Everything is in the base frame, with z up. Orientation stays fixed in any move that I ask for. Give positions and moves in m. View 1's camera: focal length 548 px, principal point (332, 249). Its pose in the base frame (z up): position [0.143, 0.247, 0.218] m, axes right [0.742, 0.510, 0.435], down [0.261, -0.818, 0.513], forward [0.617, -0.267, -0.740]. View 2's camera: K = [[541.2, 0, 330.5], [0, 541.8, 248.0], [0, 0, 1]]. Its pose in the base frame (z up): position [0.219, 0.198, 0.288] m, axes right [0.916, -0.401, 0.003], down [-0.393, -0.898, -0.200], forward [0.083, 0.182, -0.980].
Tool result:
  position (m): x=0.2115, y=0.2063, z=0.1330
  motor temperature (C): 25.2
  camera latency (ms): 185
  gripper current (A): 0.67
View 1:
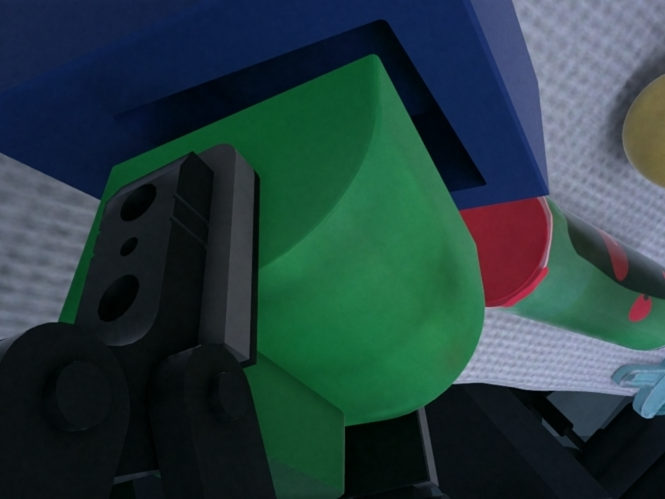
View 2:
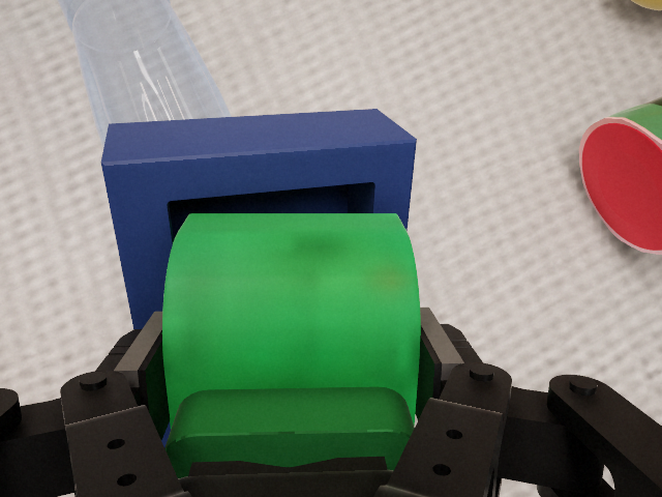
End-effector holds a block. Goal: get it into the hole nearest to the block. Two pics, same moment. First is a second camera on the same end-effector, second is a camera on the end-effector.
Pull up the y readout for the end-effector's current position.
0.2063 m
